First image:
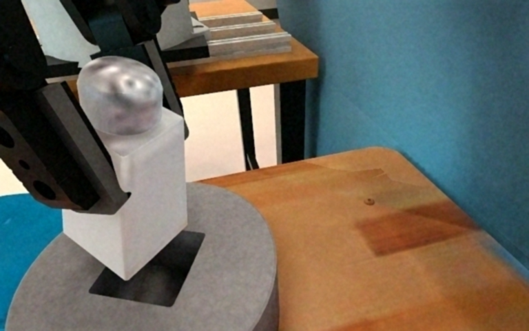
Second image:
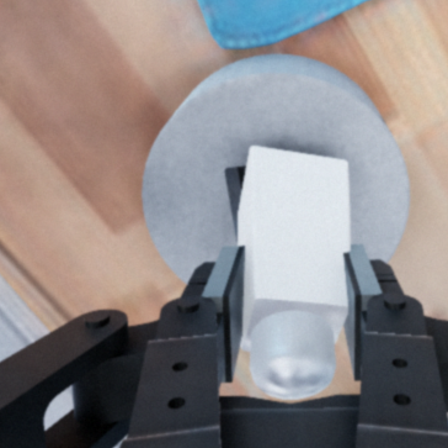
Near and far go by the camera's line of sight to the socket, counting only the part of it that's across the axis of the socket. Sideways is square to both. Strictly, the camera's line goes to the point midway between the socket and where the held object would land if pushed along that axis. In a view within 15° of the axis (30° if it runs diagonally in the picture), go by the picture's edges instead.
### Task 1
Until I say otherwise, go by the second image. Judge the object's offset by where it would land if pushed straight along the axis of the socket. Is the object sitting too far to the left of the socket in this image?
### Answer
No
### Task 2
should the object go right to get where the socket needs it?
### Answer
no
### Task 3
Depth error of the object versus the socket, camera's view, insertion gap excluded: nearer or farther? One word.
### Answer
nearer
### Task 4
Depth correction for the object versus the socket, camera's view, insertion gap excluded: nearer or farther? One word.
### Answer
farther
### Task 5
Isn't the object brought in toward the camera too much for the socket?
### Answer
Yes
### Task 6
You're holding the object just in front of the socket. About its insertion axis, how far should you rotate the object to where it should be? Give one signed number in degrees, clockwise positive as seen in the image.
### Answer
-17.8°
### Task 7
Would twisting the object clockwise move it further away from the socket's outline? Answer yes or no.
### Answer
Yes
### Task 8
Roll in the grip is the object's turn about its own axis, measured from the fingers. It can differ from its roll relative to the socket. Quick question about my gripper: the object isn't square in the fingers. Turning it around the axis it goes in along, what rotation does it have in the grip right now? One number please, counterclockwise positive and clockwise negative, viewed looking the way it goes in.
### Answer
-12.0°
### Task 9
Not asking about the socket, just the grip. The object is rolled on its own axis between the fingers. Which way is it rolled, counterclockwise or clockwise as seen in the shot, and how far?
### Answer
Clockwise, 12.0°
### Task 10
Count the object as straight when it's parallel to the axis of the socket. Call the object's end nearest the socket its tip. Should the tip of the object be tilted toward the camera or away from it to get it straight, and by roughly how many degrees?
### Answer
Away from the camera, 18.1°
